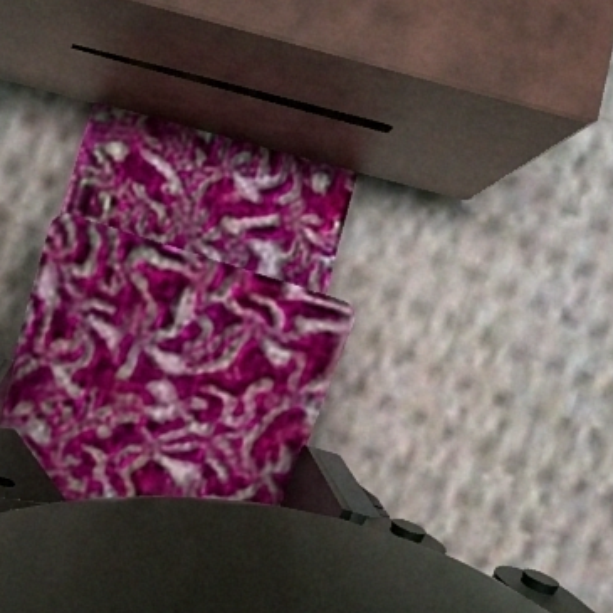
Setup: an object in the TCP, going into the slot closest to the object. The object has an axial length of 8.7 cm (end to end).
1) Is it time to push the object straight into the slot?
No. Tilt the object's back end 4° right and 17° towards the camera, pivoting on its leading end. Move the object 2.8 mm left. Then push it straight in.
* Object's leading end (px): (208, 257)
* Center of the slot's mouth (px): (233, 87)
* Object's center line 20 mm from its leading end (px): (175, 362)
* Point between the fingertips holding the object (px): (144, 457)
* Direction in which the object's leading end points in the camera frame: [0.30, -0.93, -0.22]
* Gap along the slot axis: 31.2 mm
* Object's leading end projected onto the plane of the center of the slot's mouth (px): (248, 90)
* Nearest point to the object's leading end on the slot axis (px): (193, 254)
